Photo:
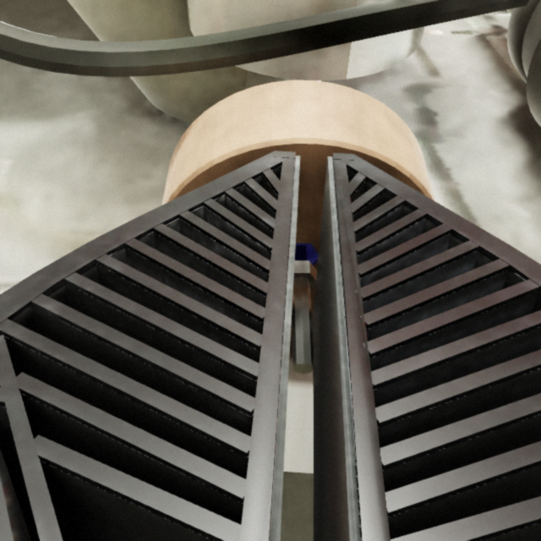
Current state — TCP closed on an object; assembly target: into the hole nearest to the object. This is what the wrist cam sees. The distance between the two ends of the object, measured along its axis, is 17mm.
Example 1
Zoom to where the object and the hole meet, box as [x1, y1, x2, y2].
[230, 230, 430, 430]
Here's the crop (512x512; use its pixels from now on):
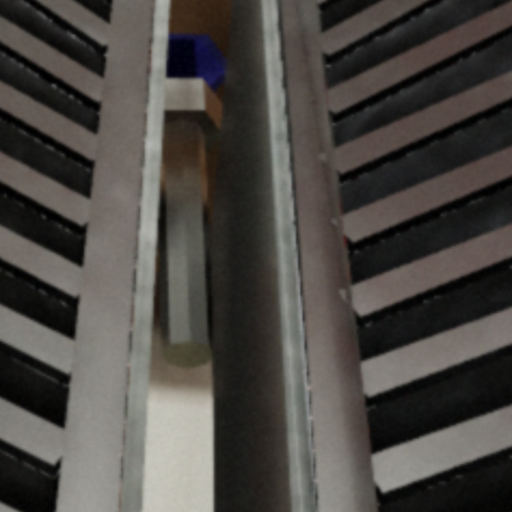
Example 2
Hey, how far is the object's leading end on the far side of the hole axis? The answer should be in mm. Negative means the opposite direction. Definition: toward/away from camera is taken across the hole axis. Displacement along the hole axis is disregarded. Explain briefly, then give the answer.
Leading end at (178, 103), hole at (174, 69)
Gap along the axis ≈ 2.7 mm
Pushed straight in, it lands at (177, 69)
Its miss has a component of 0.0 px to the near side
Scale that way ≈ 11.18 px/mm
Offset = 0.0 / 11.18 = 0.0 mm
Answer: 0.0
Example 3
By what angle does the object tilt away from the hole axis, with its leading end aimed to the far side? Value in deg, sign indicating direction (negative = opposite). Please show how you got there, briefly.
Leading end at (178, 103)
10 mm back along its center line: (184, 243)
If it were straight, that would be at (184, 241)
The difference has a component of 2.1 px to the far side
At about 10.73 px/mm, that's 2.1 / 10.73 = 0.2 mm
Its rear end leans asin(0.2 / 10) = 1° that way, so its leading end points to the near side
Answer: -1
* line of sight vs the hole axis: 48°
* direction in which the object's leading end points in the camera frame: [0.00, -0.77, 0.64]
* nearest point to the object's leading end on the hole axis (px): (175, 103)
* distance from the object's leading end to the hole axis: 0.2 mm
